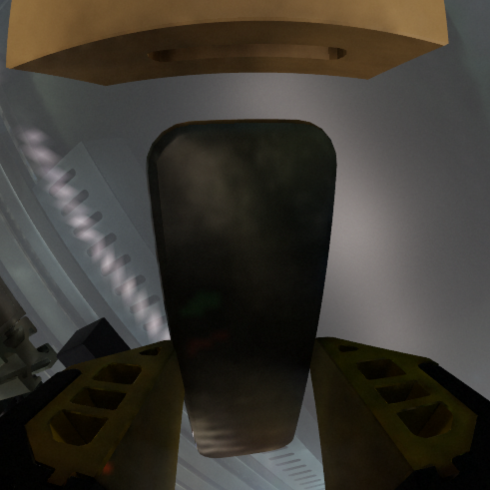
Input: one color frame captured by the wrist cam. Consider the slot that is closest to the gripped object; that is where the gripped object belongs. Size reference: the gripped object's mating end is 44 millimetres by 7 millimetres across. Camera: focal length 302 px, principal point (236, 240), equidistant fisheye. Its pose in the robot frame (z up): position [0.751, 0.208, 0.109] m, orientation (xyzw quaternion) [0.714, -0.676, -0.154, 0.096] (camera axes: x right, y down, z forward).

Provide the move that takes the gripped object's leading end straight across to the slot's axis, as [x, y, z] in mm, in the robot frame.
[0.0, 0.1, -9.1]

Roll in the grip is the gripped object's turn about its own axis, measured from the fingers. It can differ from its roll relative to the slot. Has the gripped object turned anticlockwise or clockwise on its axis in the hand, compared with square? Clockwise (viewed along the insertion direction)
Clockwise

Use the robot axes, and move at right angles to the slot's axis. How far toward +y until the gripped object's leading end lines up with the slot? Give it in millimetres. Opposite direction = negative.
0.1

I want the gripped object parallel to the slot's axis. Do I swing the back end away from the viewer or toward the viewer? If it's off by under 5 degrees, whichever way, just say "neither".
neither

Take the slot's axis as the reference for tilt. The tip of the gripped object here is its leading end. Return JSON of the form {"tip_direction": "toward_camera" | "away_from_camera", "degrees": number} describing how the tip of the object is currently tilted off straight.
{"tip_direction": "toward_camera", "degrees": 4}

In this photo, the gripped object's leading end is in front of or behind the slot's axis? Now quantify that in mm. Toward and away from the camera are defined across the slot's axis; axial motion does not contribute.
In front, 9.0 mm

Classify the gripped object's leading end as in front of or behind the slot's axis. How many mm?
In front, 9.0 mm

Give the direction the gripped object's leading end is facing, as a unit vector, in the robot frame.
[1.00, 0.05, 0.07]

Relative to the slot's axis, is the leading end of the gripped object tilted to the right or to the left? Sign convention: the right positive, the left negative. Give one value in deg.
0

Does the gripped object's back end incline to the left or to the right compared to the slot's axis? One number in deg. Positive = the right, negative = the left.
0

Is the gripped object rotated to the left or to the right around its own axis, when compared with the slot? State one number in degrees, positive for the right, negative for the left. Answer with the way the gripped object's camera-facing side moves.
13

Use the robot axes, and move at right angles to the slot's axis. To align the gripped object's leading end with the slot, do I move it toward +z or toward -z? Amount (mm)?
-z, 9.1 mm

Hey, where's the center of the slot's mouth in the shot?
(246, 50)

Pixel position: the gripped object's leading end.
(244, 119)

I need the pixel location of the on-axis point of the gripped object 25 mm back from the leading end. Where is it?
(245, 226)

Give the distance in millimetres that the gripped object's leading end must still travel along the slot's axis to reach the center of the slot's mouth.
18.2 mm

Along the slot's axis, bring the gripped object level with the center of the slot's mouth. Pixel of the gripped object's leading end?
(244, 40)

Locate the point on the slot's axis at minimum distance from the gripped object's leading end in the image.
(246, 120)

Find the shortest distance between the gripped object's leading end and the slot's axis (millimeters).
9.1 mm
